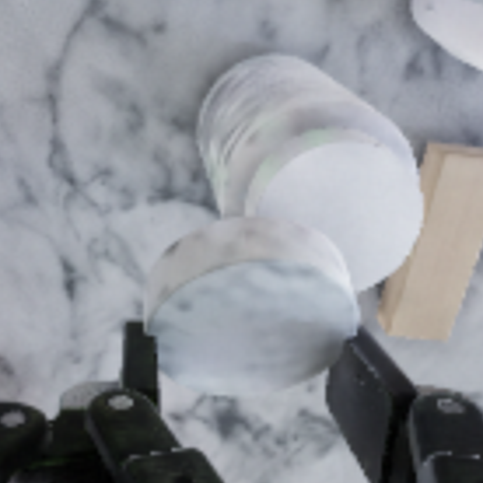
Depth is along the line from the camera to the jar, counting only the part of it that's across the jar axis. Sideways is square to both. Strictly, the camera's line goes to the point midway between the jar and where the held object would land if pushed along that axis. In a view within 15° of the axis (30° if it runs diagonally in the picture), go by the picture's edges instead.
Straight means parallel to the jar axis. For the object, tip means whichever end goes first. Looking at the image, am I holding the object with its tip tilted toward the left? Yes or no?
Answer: No

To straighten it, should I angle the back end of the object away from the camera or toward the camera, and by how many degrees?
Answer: Toward the camera, 16 degrees

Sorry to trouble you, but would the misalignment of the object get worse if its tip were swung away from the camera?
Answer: No

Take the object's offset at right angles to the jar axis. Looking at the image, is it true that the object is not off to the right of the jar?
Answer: Yes

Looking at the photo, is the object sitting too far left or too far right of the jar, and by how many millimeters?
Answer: Too far left, 26.7 mm
